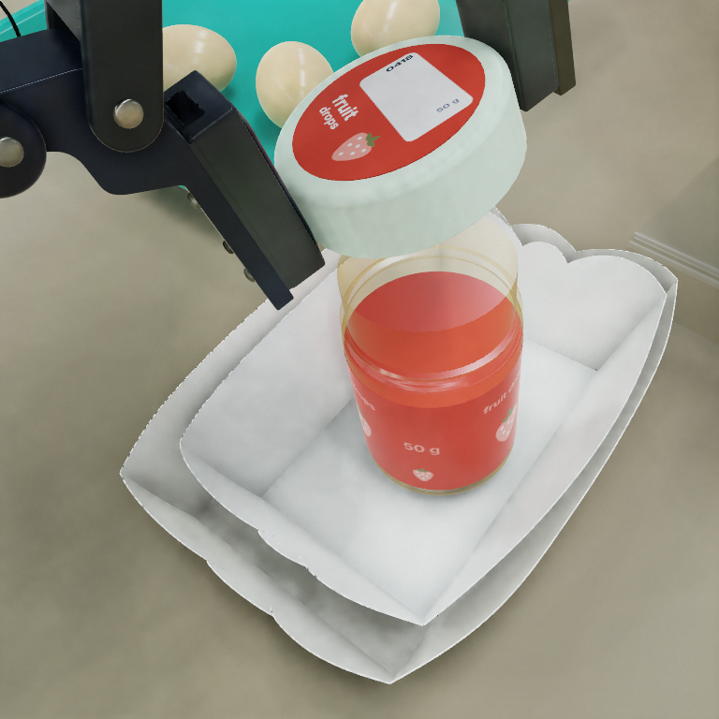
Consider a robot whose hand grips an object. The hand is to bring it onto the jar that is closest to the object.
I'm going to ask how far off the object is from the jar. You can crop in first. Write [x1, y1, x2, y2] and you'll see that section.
[260, 30, 650, 420]
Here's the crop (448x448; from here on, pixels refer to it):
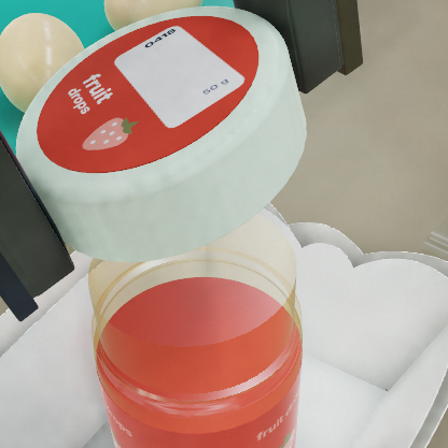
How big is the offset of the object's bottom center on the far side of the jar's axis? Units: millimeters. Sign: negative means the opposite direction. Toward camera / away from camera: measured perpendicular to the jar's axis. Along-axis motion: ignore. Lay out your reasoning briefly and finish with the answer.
Bottom at [171, 162], jar at [190, 267]
Gap along the axis ≈ 26.2 mm
Pushed straight on, it lands at [180, 256]
Its miss has a component of 12.2 px further from the camera
Scale that way ≈ 3.01 px/mm
Offset = 12.2 / 3.01 = 4.1 mm
=> 4.1
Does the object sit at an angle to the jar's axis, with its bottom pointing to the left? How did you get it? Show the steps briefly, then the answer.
Bottom at [171, 162]
10 mm back along its center line: [155, 123]
If it were straight, that would be at [166, 120]
The difference has a component of 12.2 px to the left
At about 5.13 px/mm, that's 12.2 / 5.13 = 2.4 mm
Its tail end leans asin(2.4 / 10) = 14° that way, so its bottom points to the right
=> No
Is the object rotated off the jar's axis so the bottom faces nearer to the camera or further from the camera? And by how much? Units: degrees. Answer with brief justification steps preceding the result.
Bottom at [171, 162]
10 mm back along its center line: [155, 123]
If it were straight, that would be at [166, 120]
The difference has a component of 0.5 px nearer to the camera
At about 2.96 px/mm, that's 0.5 / 2.96 = 0.2 mm
Its tail end leans asin(0.2 / 10) = 1° that way, so its bottom points further from the camera
=> Further, 1°
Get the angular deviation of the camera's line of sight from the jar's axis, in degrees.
46°
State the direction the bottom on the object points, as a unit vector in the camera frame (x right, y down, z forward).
[0.37, 0.56, 0.74]
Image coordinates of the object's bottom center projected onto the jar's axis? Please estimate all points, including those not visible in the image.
[181, 173]
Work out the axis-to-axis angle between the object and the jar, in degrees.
14°
